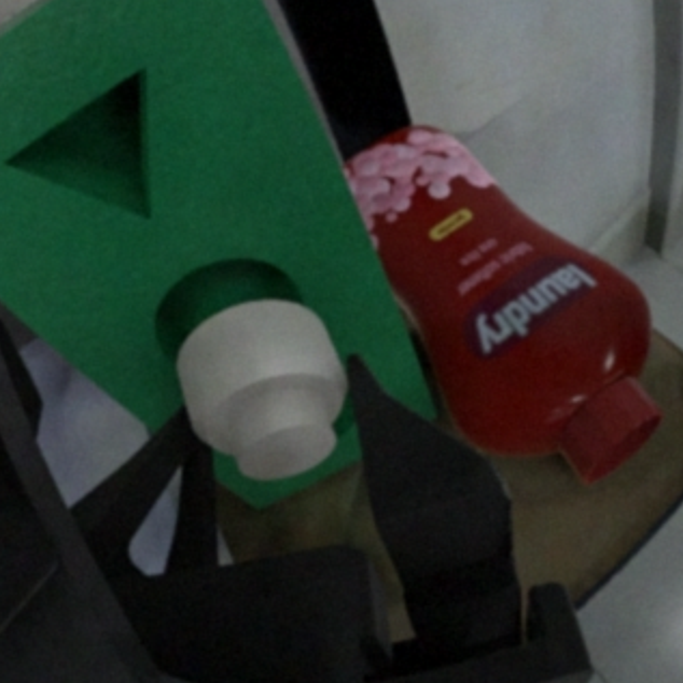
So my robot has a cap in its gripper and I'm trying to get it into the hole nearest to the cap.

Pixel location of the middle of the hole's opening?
(231, 322)

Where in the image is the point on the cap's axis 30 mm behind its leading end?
(283, 444)

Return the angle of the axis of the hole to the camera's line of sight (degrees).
45°

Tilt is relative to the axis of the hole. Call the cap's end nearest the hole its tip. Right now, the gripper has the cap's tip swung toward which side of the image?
Right

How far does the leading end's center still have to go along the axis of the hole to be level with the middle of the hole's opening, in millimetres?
11.9 mm

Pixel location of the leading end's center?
(254, 357)

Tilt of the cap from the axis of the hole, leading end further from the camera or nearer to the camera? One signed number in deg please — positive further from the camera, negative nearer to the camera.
-4

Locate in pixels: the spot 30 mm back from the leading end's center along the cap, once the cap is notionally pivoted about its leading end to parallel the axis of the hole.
(285, 439)

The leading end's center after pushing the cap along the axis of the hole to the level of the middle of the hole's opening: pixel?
(243, 330)

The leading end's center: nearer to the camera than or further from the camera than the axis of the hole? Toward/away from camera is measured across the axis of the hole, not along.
further

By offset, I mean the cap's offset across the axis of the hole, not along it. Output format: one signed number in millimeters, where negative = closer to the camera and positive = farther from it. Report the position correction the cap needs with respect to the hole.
-5.0
